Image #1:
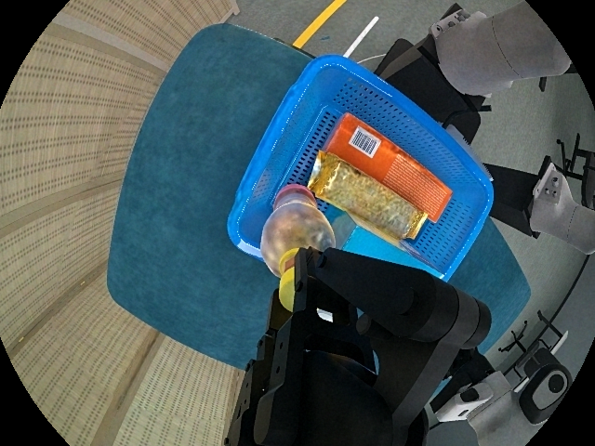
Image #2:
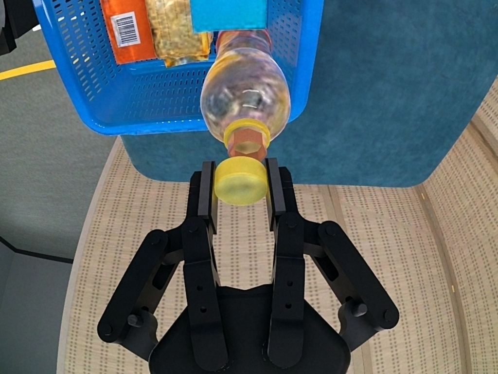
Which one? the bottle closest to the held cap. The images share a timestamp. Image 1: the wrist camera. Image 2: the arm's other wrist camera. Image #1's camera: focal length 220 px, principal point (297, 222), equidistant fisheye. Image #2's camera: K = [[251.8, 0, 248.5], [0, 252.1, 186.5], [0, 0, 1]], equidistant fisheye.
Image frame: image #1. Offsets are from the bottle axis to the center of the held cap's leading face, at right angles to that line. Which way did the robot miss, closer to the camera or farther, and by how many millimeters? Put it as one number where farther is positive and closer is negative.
-4.1 mm
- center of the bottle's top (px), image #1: (299, 276)
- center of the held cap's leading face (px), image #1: (302, 283)
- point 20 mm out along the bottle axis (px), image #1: (301, 294)
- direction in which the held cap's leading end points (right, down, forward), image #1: [-0.03, -0.34, 0.94]
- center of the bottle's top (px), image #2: (247, 153)
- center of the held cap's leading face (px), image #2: (240, 172)
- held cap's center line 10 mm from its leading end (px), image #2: (240, 186)
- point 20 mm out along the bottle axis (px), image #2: (248, 179)
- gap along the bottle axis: 14.6 mm
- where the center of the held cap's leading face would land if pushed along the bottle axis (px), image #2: (240, 154)
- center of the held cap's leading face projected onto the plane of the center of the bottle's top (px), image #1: (301, 271)
